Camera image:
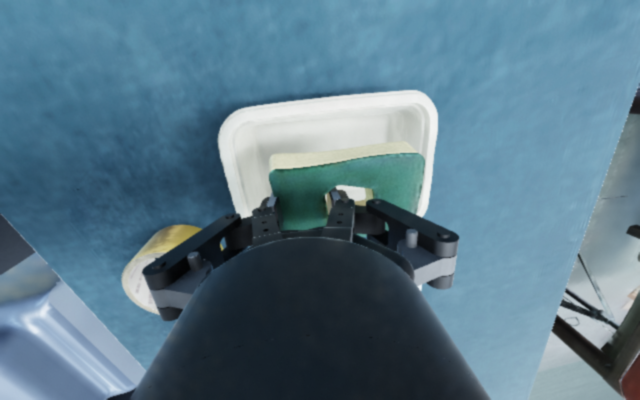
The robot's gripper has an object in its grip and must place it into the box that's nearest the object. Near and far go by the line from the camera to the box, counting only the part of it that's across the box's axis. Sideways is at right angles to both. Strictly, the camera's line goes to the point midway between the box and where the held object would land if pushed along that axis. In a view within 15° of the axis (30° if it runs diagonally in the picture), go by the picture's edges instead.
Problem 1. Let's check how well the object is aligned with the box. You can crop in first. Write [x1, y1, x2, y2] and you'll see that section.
[100, 0, 460, 360]
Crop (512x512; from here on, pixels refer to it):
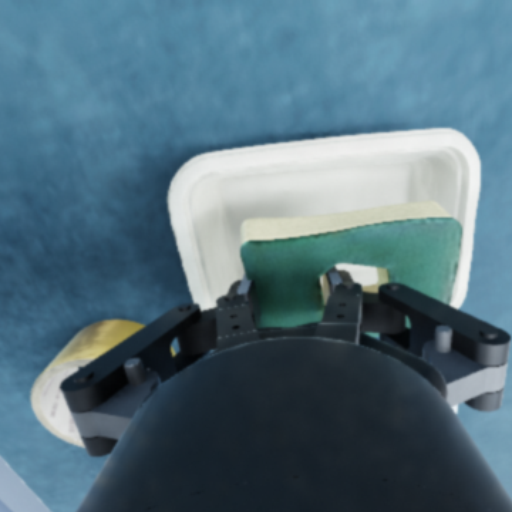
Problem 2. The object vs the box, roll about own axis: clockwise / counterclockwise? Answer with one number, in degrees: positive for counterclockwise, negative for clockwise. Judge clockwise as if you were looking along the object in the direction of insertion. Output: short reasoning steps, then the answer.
Across its leading end, its midline runs from (248, 277) to (432, 257)
Matched to the box, that would run from (248, 276) to (432, 258)
So it's rolled about 0°
=> 0
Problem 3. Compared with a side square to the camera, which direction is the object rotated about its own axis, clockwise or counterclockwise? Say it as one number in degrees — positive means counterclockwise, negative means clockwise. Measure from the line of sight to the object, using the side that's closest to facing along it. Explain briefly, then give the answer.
Across its leading end, its midline runs from (248, 277) to (432, 257)
Square to the camera, that would run from (254, 293) to (432, 239)
So it's rolled about 13° clockwise
=> -13
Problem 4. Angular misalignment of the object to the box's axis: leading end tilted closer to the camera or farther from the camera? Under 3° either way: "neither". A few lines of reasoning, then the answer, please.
Leading end at (341, 267)
10 mm back along its center line: (343, 275)
If it were straight, that would be at (344, 273)
The difference has a component of 1.6 px farther from the camera
At about 1.56 px/mm, that's 1.6 / 1.56 = 1.0 mm
Its rear end leans asin(1.0 / 10) = 6° that way, so its leading end points closer to the camera
=> Closer
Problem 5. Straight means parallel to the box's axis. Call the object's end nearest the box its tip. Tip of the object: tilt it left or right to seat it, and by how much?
Left by 5°
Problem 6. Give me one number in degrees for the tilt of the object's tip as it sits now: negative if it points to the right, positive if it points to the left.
-5°
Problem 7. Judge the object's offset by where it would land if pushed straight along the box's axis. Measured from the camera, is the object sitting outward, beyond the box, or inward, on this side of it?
Outward
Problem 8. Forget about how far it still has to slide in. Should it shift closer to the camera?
Yes
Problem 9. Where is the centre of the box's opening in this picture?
(334, 250)
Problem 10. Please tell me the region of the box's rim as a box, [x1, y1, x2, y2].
[174, 142, 474, 342]
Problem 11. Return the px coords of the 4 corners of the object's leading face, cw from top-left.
(236, 219), (440, 198), (426, 305), (258, 324)
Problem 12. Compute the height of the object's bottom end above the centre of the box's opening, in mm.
12.6
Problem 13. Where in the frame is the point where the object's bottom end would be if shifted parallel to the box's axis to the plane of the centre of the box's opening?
(337, 259)
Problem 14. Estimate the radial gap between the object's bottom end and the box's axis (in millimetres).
6.3
